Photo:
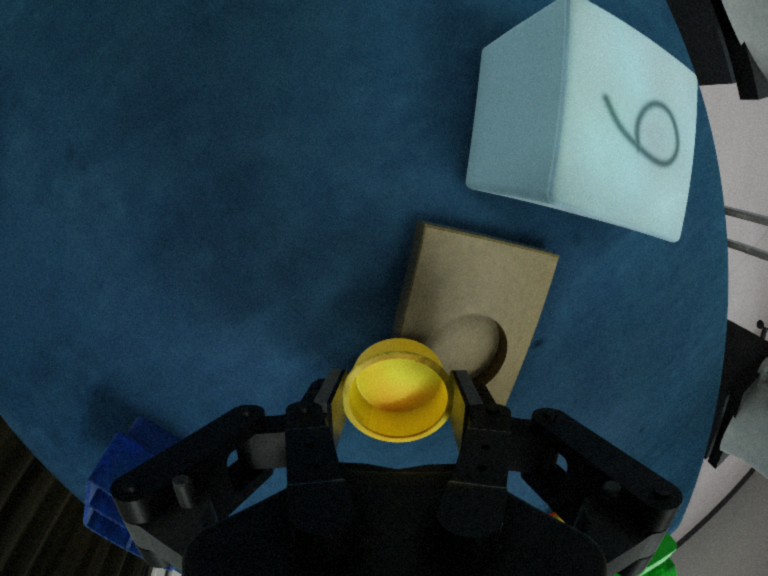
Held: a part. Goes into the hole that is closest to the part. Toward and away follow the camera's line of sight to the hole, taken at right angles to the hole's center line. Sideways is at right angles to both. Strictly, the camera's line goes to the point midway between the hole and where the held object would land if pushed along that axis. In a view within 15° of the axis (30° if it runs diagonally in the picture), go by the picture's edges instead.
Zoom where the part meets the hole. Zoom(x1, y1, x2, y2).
zoom(220, 130, 650, 560)
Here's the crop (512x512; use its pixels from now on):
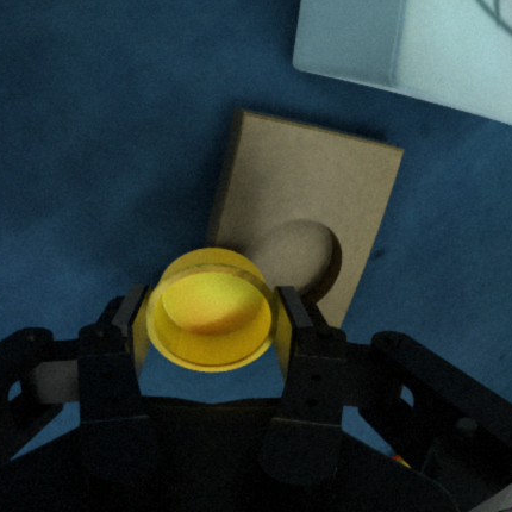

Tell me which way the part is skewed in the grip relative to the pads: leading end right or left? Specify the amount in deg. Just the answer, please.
0°

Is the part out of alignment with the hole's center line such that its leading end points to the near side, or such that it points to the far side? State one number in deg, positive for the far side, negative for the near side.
+5

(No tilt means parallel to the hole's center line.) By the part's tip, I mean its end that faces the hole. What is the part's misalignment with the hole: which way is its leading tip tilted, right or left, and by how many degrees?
Right, 9 degrees

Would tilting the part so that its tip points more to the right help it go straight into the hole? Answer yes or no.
no

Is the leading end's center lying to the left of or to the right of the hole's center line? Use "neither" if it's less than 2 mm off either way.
left

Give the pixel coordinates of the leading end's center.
(212, 294)

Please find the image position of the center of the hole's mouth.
(292, 270)

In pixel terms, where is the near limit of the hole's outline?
(272, 226)

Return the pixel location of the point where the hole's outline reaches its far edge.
(308, 308)

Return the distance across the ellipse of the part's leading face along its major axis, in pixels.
108 px

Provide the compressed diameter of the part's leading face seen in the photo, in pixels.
90 px

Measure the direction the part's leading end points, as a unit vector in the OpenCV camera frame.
[0.04, -0.32, 0.95]

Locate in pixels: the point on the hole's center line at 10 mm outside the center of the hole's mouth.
(300, 282)

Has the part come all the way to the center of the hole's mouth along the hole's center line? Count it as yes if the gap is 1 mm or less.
no

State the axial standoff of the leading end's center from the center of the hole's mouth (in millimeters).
9 mm

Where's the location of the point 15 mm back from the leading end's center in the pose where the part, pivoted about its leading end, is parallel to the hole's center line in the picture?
(219, 317)

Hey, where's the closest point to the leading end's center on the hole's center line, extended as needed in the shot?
(299, 280)

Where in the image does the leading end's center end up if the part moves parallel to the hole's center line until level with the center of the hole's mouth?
(208, 283)
